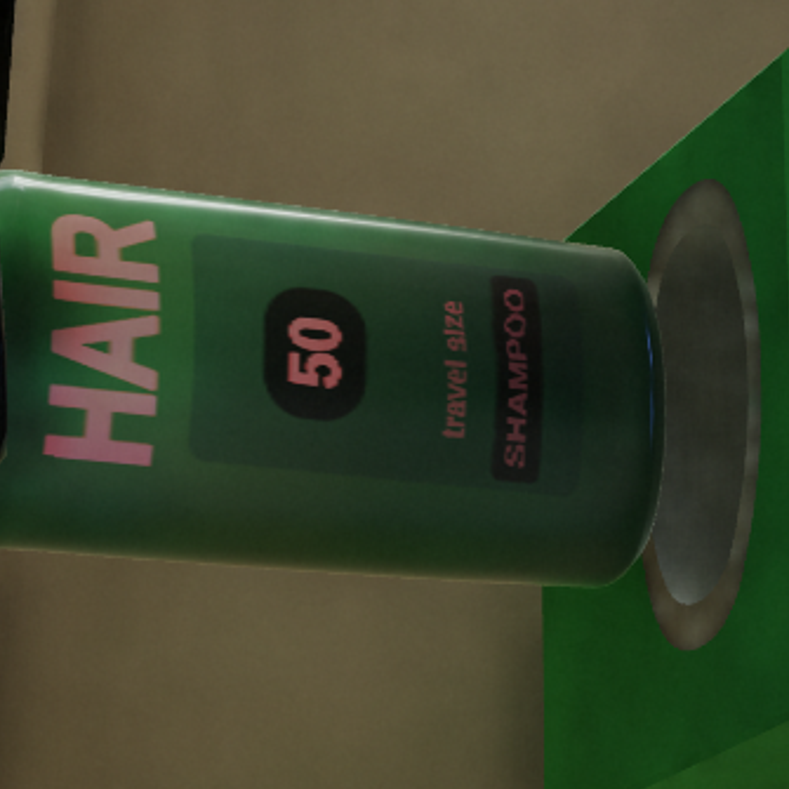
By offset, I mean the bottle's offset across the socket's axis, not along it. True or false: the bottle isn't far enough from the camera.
False
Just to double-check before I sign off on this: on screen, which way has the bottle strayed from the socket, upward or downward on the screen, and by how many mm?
Downward, 2 mm
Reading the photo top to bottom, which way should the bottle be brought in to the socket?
Toward the top
